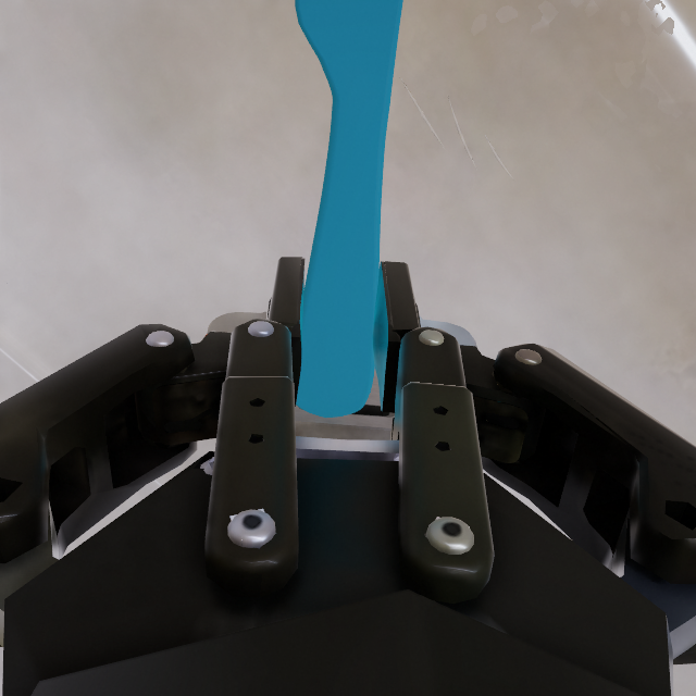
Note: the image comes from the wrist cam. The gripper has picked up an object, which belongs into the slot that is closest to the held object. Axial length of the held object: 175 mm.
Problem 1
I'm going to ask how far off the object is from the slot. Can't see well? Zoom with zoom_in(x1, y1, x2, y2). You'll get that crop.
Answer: zoom_in(150, 80, 530, 460)
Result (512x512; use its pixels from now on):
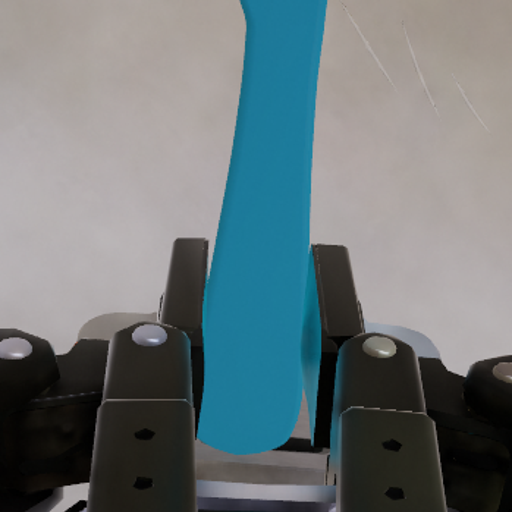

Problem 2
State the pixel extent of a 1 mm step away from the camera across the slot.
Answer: 1.8

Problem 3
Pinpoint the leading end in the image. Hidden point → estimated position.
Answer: (238, 449)

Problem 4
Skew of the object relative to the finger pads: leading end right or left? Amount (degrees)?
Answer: left, 1.8 degrees

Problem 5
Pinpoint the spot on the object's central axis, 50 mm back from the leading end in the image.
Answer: (261, 241)

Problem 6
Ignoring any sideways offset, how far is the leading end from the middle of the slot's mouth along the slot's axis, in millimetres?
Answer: 2 mm

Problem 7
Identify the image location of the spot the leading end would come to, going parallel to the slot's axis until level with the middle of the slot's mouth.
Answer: (238, 455)

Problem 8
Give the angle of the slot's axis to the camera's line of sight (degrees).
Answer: 66.3 degrees

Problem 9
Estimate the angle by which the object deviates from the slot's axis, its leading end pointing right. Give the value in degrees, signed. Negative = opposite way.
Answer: -0.8

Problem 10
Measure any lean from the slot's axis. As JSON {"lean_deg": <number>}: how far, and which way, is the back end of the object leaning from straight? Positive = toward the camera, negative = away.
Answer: {"lean_deg": 14.4}

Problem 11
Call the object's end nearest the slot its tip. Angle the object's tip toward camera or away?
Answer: toward

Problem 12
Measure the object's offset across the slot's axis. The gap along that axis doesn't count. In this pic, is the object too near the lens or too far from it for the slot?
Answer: Too near

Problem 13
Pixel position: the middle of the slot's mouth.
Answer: (264, 442)
